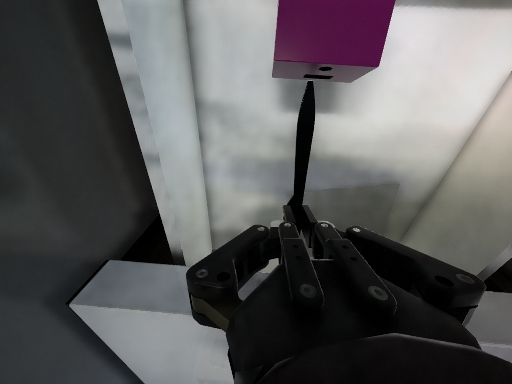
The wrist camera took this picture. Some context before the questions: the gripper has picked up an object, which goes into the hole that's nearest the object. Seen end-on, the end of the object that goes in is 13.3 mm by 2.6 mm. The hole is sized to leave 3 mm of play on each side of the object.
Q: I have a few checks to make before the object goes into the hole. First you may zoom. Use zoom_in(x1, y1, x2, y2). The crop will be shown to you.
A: zoom_in(270, 50, 370, 150)
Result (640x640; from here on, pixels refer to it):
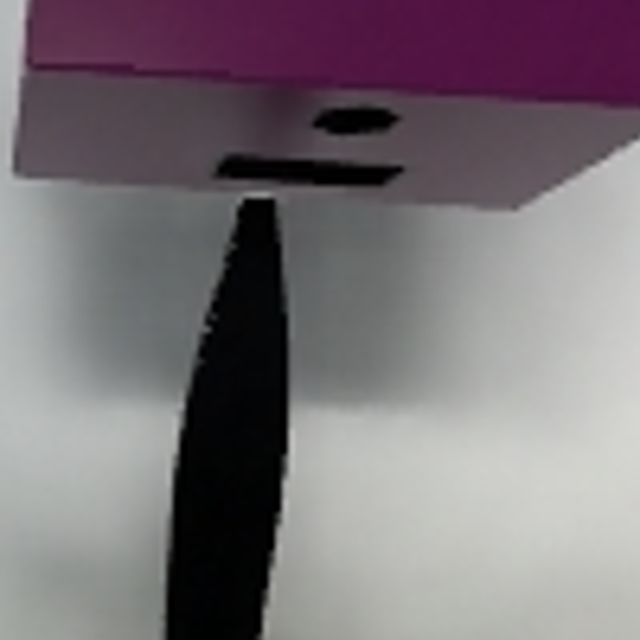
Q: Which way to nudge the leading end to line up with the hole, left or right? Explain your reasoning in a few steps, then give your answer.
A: Leading end at (258, 199), hole at (305, 172)
Gap along the axis ≈ 2.2 mm
Pushed straight in, it lands at (261, 177)
Its miss has a component of 42.8 px left
Scale that way ≈ 9.31 px/mm
Offset = 42.8 / 9.31 = 4.6 mm
Final answer: right
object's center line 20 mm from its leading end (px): (239, 393)
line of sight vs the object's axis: 78°
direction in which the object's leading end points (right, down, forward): [0.01, -0.94, -0.34]
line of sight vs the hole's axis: 75°
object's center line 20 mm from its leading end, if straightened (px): (230, 392)
